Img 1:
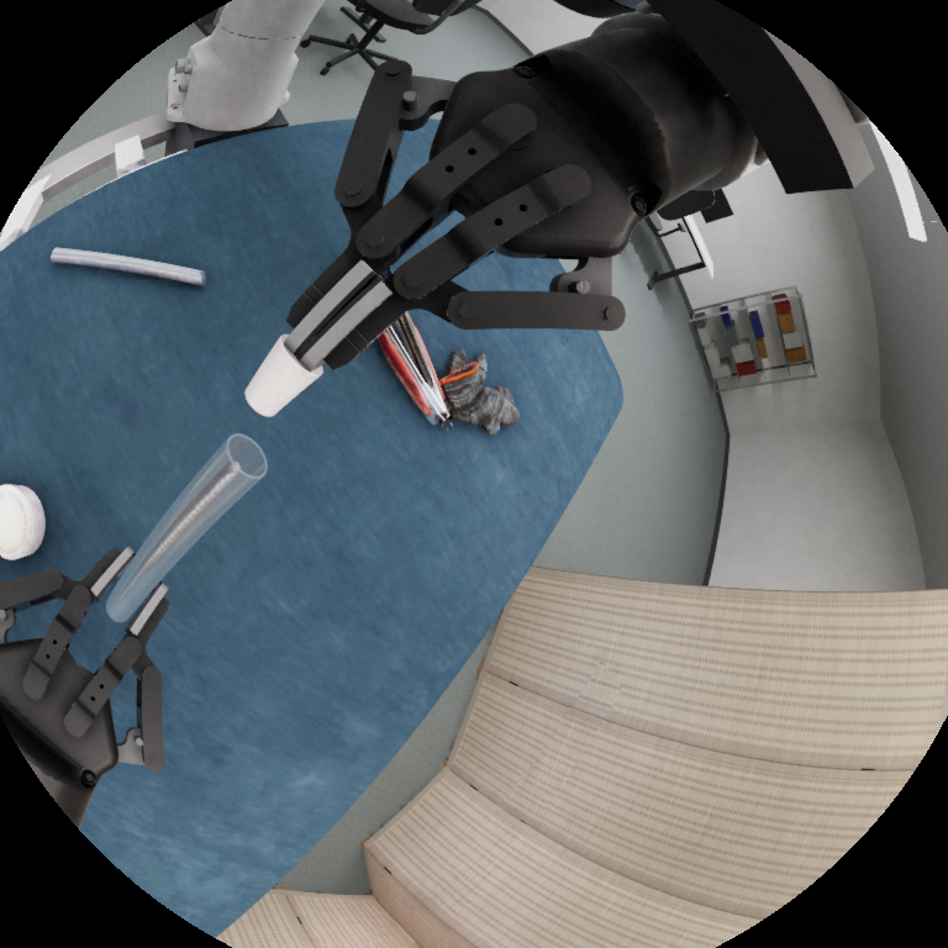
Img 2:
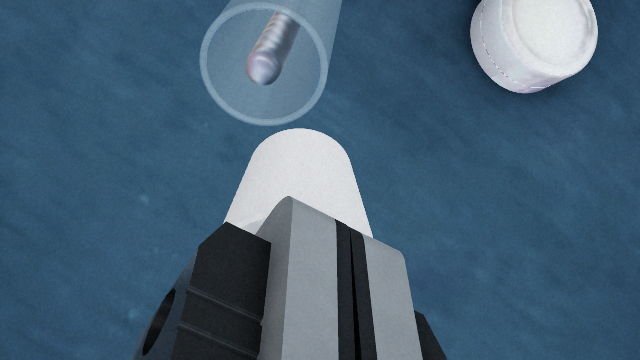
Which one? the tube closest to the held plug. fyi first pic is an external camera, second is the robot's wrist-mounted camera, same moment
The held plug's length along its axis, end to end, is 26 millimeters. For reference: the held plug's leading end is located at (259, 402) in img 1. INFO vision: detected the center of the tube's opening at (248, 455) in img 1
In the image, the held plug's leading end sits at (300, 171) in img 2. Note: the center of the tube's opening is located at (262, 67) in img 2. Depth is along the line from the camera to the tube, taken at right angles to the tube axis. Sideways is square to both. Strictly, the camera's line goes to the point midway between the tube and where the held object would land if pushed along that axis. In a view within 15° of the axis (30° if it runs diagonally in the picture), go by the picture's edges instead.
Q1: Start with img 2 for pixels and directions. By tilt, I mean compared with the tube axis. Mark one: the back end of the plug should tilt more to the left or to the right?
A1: left

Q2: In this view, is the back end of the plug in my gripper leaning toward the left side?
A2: No

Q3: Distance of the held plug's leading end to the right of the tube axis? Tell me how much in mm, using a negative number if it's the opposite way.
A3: 10.2

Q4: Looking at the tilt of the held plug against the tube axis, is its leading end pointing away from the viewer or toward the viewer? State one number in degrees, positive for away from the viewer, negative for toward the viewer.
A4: -2

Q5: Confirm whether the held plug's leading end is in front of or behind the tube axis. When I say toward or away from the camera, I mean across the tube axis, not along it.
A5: behind

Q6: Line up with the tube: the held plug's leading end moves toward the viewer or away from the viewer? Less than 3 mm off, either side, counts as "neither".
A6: toward

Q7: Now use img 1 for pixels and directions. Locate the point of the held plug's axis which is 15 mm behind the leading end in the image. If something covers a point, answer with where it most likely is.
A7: (283, 375)

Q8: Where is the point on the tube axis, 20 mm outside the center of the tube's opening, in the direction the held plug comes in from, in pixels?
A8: (279, 425)

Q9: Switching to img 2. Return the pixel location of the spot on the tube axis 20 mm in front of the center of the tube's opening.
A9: (242, 116)

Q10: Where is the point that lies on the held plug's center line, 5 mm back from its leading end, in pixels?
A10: (299, 190)

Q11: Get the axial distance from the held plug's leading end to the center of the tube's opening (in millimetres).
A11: 17.0

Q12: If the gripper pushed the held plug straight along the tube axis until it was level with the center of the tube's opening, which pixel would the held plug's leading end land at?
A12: (309, 125)

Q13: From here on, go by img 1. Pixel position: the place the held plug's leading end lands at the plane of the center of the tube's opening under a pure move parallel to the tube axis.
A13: (234, 428)
